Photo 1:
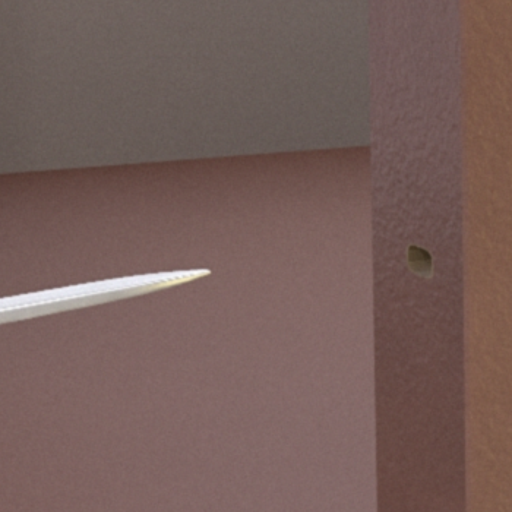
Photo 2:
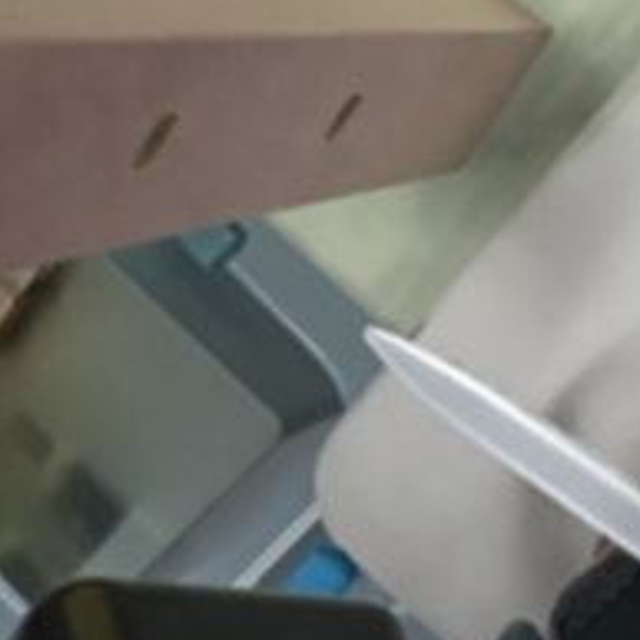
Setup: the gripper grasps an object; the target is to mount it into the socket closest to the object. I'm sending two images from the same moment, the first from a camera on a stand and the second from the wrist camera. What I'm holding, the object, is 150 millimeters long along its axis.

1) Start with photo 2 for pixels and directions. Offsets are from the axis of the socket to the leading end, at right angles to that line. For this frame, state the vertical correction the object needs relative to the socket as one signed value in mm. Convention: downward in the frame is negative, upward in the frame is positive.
+3 mm

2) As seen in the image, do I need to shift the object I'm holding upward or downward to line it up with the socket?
upward

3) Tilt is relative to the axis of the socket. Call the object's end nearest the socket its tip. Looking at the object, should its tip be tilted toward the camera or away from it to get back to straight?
away
